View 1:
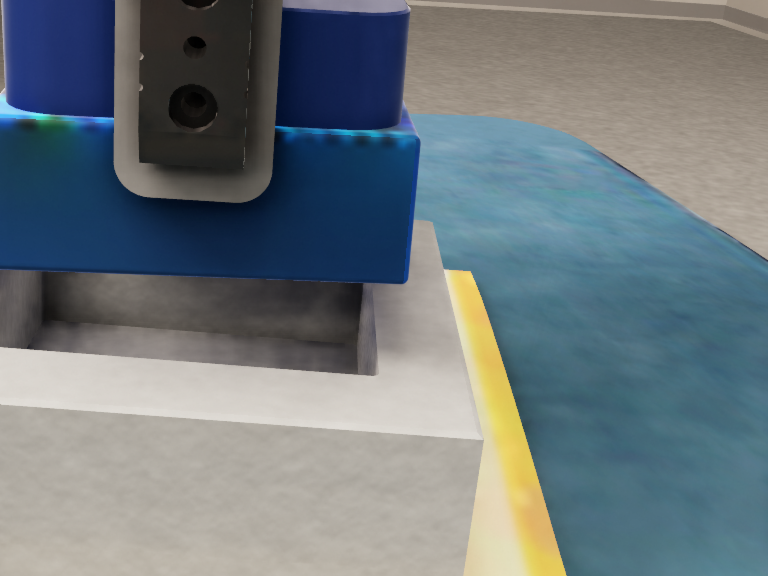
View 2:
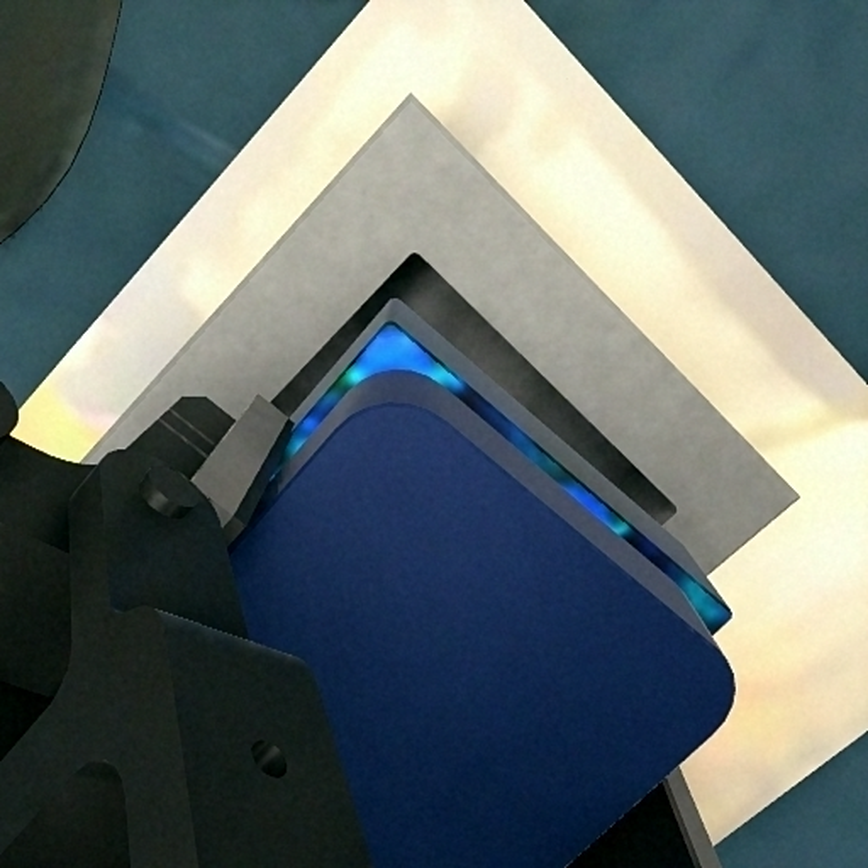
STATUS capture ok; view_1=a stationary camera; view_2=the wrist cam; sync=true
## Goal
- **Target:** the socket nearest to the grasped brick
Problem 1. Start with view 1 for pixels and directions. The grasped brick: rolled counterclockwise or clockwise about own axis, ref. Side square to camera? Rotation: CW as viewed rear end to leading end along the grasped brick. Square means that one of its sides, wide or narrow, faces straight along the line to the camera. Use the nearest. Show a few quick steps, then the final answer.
Across its leading end, its midline runs from (25, 203) to (389, 218)
Square to the camera, that would run from (23, 205) to (388, 216)
So it's rolled about 2° clockwise
Final answer: clockwise
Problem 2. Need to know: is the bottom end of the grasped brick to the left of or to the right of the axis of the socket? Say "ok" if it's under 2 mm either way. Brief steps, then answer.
Leading end at (210, 211), socket at (188, 281)
Gap along the axis ≈ 12.6 mm
Pushed straight in, it lands at (206, 277)
Its miss has a component of 17.8 px right
Scale that way ≈ 5.67 px/mm
Offset = 17.8 / 5.67 = 3.1 mm
Final answer: right
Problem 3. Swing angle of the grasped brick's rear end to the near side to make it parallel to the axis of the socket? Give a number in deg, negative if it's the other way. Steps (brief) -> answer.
If it were straight, the grasped brick would be seen about 72° from end-on
It's seen about 71° from end-on
Its rear end leans 72 - 71 = 1° to the near side, so its leading end points to the far side
Final answer: -1
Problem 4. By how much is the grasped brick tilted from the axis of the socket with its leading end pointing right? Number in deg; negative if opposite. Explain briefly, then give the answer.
Leading end at (210, 211)
10 mm back along its center line: (211, 156)
If it were straight, that would be at (213, 156)
The difference has a component of 1.7 px left
At about 5.86 px/mm, that's 1.7 / 5.86 = 0.3 mm
Its rear end leans asin(0.3 / 10) = 2° that way, so its leading end points right
Final answer: 2
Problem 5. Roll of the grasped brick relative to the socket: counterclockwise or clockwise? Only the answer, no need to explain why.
counterclockwise
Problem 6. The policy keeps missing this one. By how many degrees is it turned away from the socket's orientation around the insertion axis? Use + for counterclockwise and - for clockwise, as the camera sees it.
3°
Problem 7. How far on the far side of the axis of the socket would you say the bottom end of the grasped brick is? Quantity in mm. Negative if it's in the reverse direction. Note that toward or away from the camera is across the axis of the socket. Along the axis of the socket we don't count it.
1.9
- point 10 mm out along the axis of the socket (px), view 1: (191, 227)
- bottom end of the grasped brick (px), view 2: (416, 565)
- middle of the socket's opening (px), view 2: (420, 514)
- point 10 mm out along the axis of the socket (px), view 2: (419, 538)
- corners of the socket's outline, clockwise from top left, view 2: (414, 249), (679, 509), (424, 732), (159, 518)
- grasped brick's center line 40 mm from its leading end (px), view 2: (415, 709)
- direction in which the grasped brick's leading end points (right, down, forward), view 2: [-0.02, -0.29, 0.96]
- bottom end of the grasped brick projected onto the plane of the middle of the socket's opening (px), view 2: (417, 532)
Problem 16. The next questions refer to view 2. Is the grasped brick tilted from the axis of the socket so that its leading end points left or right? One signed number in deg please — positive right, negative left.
-1
